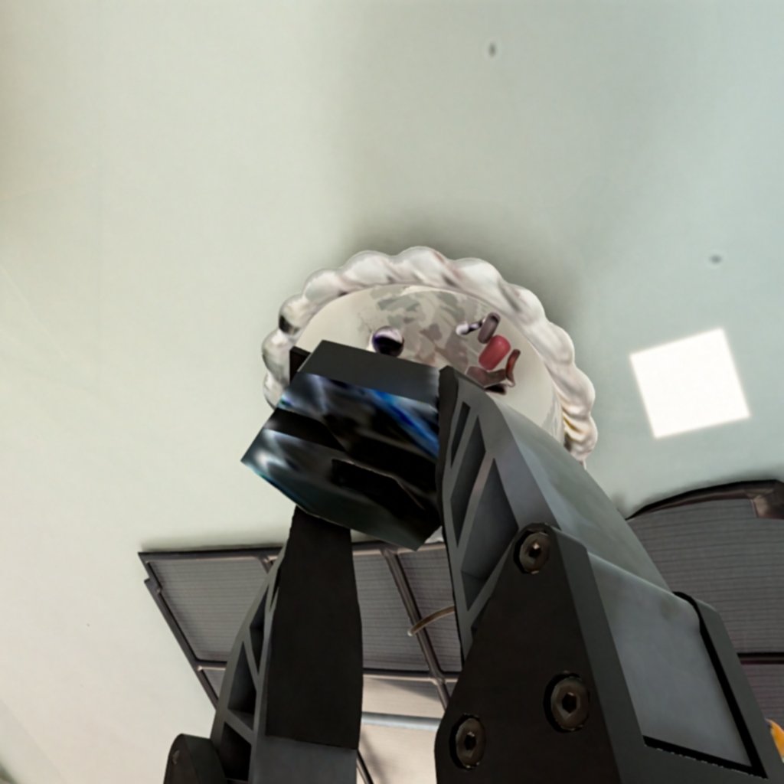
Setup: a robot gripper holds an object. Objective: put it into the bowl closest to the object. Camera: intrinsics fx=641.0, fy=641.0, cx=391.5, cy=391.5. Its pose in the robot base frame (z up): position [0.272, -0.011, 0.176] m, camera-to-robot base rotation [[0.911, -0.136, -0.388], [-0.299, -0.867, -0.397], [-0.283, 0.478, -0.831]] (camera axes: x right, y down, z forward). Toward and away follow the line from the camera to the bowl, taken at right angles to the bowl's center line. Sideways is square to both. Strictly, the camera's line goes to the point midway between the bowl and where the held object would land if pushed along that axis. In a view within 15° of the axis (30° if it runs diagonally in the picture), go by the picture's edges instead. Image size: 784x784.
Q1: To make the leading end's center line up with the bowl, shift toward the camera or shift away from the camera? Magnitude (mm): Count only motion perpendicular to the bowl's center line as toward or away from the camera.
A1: away, 1.3 mm

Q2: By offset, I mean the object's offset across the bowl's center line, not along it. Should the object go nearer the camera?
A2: No

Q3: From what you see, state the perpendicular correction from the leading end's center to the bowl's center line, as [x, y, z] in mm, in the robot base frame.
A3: [5.1, -6.1, 0.0]

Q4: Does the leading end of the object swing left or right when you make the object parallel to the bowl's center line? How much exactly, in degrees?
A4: right, 1 deg

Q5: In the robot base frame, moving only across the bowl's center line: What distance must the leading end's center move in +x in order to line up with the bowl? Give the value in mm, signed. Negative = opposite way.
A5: 5.1

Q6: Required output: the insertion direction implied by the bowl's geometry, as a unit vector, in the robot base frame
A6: [0.00, 0.00, -1.00]

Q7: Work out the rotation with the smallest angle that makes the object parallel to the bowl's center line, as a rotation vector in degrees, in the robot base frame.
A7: [-1, -1, 0]

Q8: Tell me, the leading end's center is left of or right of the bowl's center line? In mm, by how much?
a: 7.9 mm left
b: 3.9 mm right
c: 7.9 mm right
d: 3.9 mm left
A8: a

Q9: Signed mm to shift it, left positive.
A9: -7.9 mm

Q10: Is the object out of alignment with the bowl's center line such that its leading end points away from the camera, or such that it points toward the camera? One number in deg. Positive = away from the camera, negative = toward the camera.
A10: -1
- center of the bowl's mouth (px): [416, 419]
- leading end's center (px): [378, 424]
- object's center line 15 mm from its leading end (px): [359, 459]
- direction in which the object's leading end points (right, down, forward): [0.27, -0.49, 0.83]
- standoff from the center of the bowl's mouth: 11.7 mm
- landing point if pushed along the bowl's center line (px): [391, 401]
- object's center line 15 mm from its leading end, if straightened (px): [358, 458]
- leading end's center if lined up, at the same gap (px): [404, 443]
